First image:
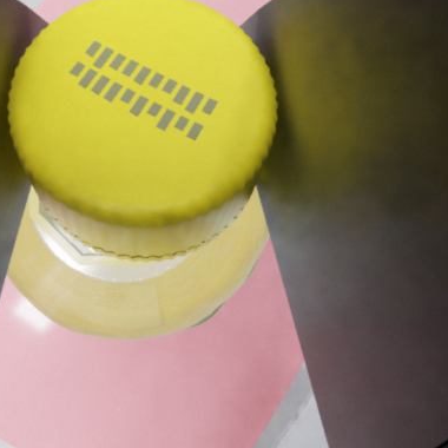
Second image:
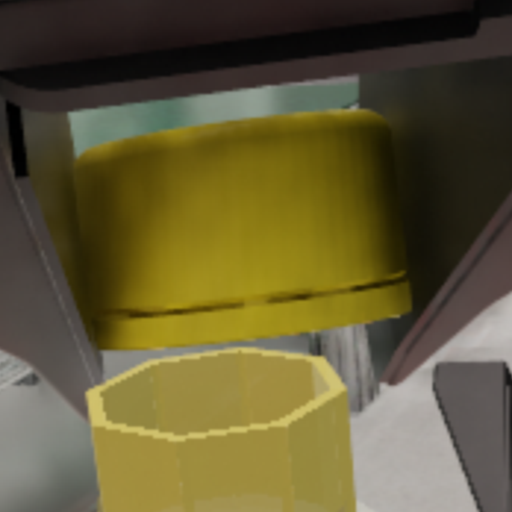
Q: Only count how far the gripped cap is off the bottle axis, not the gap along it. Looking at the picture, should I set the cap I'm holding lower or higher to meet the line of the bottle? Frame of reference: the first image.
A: lower
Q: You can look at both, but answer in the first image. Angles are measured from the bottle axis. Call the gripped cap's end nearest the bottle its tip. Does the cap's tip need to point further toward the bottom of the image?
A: No
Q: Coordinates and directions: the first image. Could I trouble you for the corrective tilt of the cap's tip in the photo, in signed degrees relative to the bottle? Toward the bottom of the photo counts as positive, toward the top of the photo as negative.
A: -14°
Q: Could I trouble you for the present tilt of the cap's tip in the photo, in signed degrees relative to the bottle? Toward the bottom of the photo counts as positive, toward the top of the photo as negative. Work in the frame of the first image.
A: +14°
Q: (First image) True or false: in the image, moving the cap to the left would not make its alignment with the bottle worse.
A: True
